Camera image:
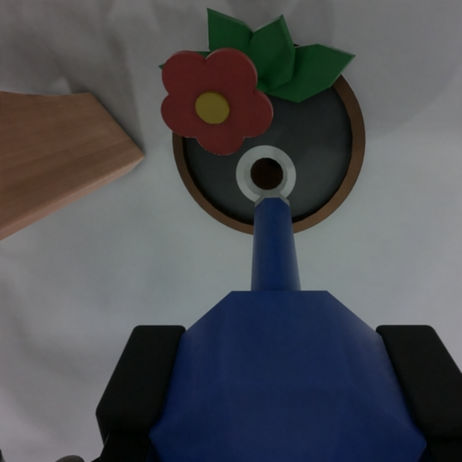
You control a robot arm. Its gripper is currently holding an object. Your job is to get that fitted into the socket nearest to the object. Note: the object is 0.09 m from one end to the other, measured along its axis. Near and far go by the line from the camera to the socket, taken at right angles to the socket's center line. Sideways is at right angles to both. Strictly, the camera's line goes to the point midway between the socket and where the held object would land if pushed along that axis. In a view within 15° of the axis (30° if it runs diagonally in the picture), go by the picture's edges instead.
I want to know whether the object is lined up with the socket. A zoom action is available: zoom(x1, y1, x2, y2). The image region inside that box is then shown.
zoom(230, 120, 380, 270)
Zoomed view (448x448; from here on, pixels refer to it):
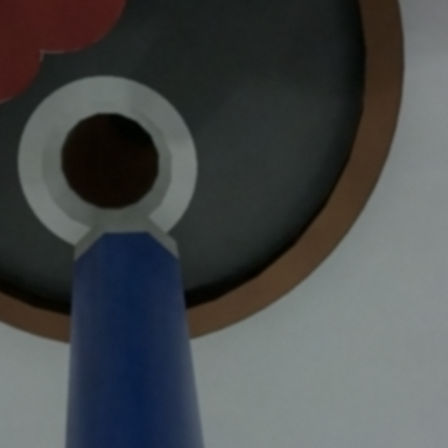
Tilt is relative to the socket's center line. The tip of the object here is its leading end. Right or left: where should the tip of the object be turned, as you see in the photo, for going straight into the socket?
right
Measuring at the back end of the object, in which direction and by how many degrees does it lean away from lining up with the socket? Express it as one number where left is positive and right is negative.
-11°
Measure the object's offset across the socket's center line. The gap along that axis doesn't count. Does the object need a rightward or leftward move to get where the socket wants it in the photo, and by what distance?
Leftward, 6.5 mm
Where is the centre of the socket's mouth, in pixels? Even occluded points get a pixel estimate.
(105,166)
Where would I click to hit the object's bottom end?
(125,250)
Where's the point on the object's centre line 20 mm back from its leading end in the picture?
(129,343)
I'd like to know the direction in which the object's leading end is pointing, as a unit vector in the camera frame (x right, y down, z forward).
[0.07, -0.47, 0.88]
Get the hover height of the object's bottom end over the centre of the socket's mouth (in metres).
0.0253
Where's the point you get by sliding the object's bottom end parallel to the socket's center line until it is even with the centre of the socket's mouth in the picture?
(158,182)
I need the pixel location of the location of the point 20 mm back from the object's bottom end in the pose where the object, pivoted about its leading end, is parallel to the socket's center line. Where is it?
(88,324)
